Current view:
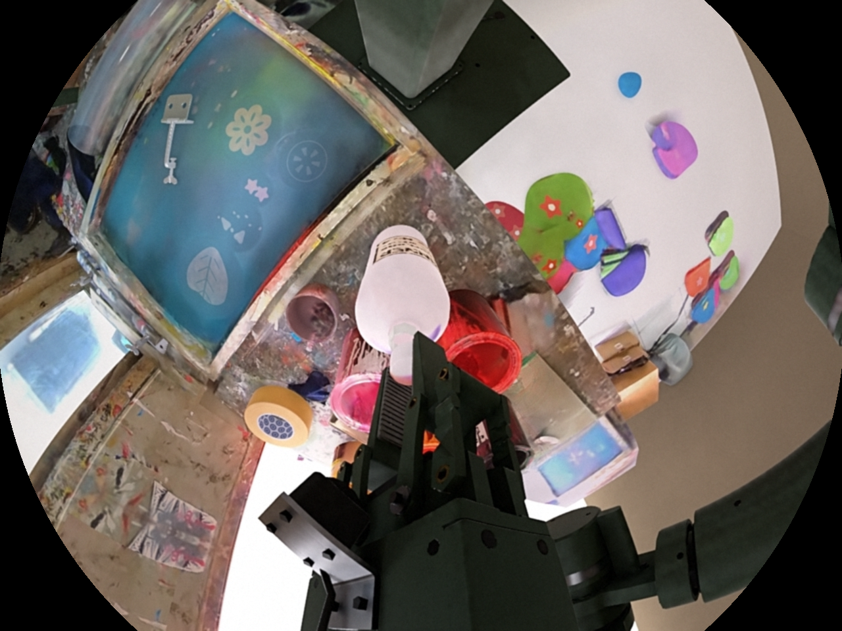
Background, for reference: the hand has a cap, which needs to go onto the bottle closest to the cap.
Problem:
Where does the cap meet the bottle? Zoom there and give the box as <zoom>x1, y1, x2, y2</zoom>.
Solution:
<zoom>370, 290, 470, 390</zoom>
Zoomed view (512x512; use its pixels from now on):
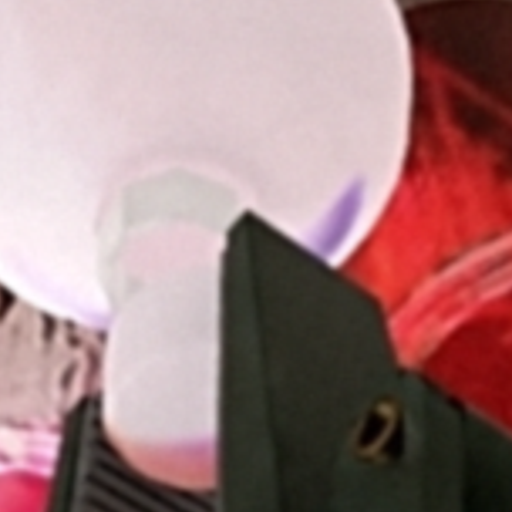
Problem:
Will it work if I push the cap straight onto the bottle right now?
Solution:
Not yet. Shift the cap 3 mm left and 8 mm closer to the camera. Then guide it straight on.
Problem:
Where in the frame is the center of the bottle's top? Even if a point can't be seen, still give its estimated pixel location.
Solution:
(179, 281)
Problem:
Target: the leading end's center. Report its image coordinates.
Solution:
(206, 348)
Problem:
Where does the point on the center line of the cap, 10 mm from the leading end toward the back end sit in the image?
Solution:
(208, 391)
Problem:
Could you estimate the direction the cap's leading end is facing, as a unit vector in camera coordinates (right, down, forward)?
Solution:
[-0.06, -0.44, 0.90]
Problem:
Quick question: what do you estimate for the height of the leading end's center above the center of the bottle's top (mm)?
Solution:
6
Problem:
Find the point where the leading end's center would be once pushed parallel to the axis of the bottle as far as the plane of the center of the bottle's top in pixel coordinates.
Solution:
(204, 324)
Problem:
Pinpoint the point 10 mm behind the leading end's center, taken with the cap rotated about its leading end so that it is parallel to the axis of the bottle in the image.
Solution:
(210, 392)
